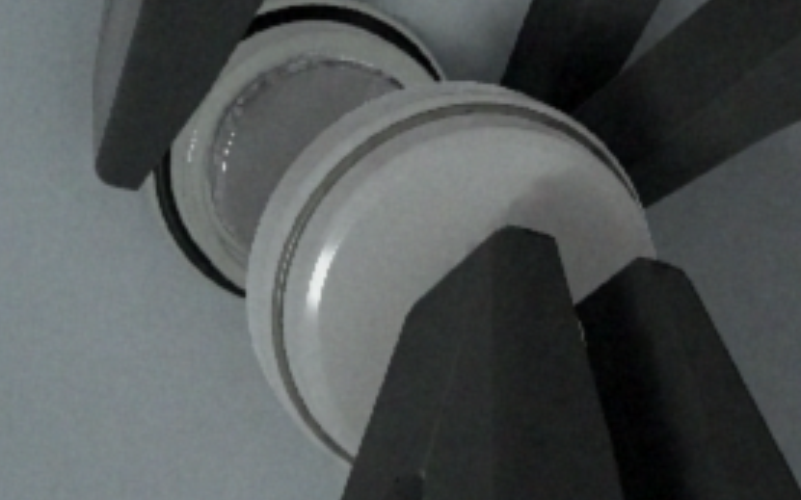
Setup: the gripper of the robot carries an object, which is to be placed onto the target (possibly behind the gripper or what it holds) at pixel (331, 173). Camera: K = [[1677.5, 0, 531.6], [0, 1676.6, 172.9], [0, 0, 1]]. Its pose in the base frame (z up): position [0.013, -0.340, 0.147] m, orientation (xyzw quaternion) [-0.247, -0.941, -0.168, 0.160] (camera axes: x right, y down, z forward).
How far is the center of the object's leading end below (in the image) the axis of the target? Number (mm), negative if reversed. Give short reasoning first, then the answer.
Leading end at x=443, y=277, target at x=331, y=173
Gap along the axis ≈ 25.9 mm
Pushed straight on, it lands at x=343, y=191
Its miss has a component of 18.5 px down in the image
Scale that way ≈ 11.05 px/mm
Offset = 18.5 / 11.05 = 1.7 mm
So: 1.7
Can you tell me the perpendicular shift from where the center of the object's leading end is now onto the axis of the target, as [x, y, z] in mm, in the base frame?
[0.2, -2.0, 0.0]
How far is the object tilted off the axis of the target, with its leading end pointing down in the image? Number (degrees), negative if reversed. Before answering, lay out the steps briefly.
Leading end at x=443, y=277
10 mm back along its center line: x=489, y=317
If it were straight, that would be at x=492, y=319
The difference has a component of 2.6 px up in the image
At about 13.79 px/mm, that's 2.6 / 13.79 = 0.2 mm
Its tail end leans asin(0.2 / 10) = 1° that way, so its leading end points down in the image
So: 1
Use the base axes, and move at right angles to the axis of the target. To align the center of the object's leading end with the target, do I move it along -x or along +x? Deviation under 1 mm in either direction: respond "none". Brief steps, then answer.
Move right ≈ -1.0 mm, along [-0.90, 0.45, 0.00]
Move down in the image ≈ -1.7 mm, along [0.45, 0.90, 0.00]
x: -1.0 × -0.9 + -1.7 × 0.45 = 0.1 mm
So: none
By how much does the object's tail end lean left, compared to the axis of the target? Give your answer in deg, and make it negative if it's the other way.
1
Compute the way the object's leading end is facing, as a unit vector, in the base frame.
[-0.01, 0.03, -1.00]
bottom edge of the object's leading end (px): x=447, y=463
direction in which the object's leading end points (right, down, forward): [-0.36, -0.22, 0.91]
